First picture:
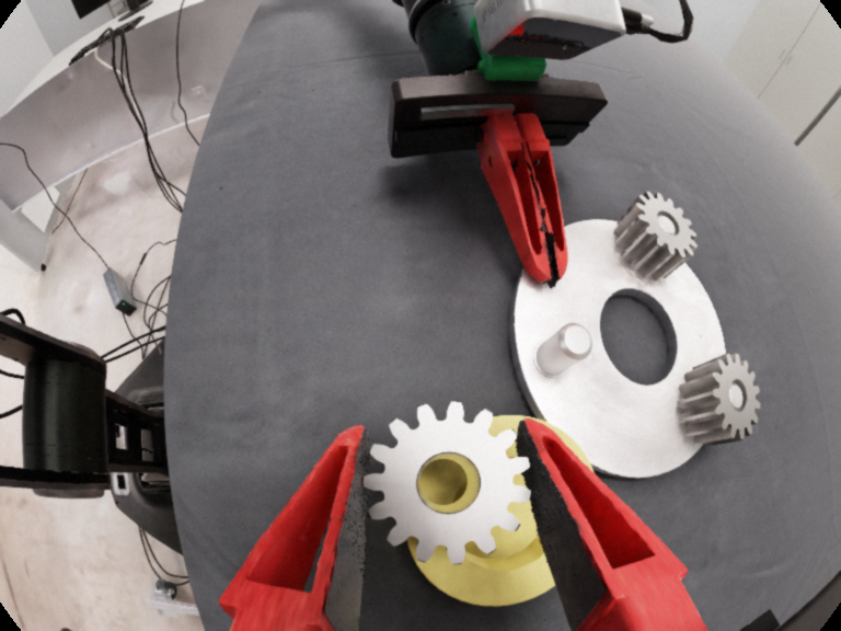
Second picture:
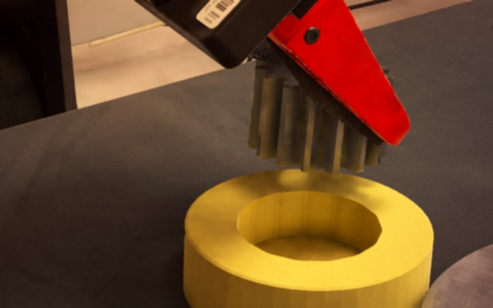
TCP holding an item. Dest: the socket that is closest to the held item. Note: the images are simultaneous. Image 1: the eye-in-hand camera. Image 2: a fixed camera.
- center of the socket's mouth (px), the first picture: (510, 515)
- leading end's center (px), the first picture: (443, 481)
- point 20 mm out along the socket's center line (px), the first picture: (529, 525)
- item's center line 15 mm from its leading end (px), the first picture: (446, 482)
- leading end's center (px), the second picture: (316, 148)
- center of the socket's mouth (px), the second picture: (309, 224)
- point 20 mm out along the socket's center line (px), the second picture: (312, 164)
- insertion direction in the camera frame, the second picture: [-0.04, 0.89, 0.45]
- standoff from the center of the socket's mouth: 10.9 mm
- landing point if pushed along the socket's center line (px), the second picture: (314, 180)
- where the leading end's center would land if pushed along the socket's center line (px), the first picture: (439, 479)
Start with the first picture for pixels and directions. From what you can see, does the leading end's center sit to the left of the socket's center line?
yes
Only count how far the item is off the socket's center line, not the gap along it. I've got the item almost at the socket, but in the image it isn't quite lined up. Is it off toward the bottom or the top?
top
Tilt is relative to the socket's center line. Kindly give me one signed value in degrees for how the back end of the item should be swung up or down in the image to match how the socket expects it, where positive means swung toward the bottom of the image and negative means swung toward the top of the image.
+5°
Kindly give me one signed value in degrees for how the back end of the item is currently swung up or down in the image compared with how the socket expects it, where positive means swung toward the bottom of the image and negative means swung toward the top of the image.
-5°
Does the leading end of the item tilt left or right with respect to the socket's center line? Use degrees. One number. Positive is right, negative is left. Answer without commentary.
+4
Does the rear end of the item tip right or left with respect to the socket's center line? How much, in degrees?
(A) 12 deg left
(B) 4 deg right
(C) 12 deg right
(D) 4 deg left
D
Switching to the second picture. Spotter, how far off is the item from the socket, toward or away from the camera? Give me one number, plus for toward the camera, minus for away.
-28.9 mm
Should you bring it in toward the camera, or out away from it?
In toward the camera
